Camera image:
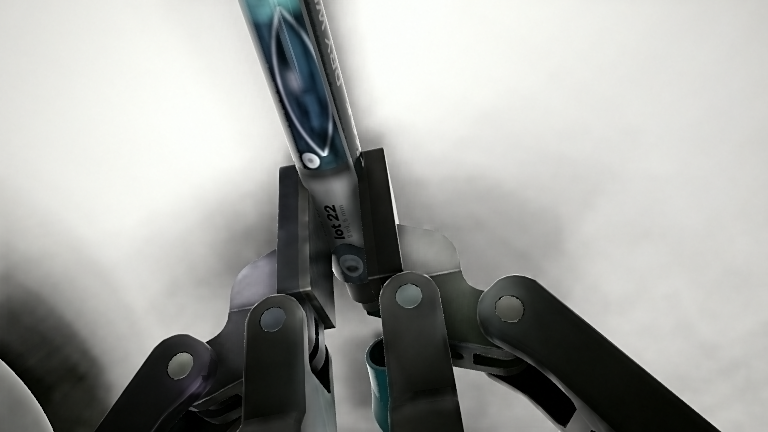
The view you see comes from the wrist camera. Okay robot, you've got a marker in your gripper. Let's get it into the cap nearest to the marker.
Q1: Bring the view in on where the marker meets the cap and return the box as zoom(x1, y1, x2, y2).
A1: zoom(320, 190, 550, 420)
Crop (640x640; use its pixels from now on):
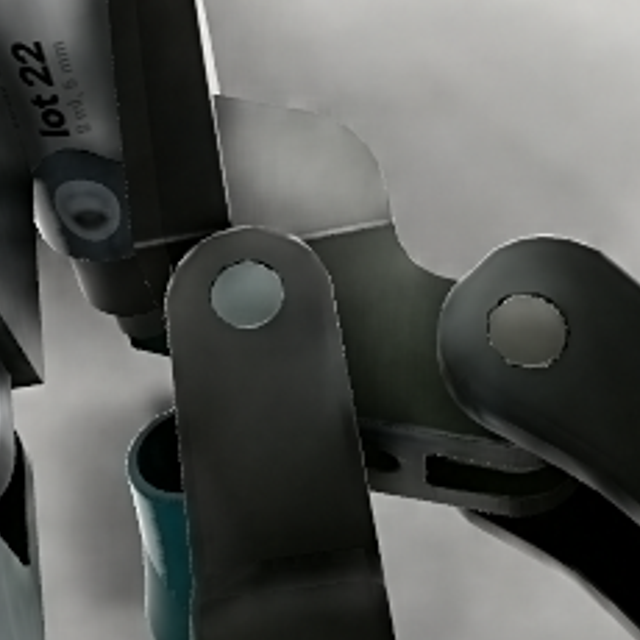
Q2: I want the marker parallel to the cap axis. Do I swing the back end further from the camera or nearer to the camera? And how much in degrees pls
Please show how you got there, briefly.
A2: Leading end at [164, 346]
30 mm back along its center line: [109, 163]
If it were straight, that would be at [95, 130]
The difference has a component of 30.0 px nearer to the camera
At about 4.86 px/mm, that's 30.0 / 4.86 = 6.2 mm
Its back end leans asin(6.2 / 30) = 12° that way, so its leading end points further from the camera
So: 12° further
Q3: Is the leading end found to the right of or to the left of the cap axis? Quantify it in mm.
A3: 0.5 mm right
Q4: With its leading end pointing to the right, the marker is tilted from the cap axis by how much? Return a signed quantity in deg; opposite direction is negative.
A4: -1
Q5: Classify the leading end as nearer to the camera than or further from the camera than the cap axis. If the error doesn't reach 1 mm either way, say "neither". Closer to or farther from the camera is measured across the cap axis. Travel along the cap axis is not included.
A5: further
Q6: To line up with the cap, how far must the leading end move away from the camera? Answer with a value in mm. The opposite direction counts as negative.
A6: -2.3
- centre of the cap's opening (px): [192, 449]
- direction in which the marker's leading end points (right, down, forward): [0.18, 0.75, 0.64]
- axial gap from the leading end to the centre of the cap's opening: 13.9 mm
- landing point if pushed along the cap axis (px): [192, 434]
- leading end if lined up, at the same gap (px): [163, 360]
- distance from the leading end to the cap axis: 2.4 mm
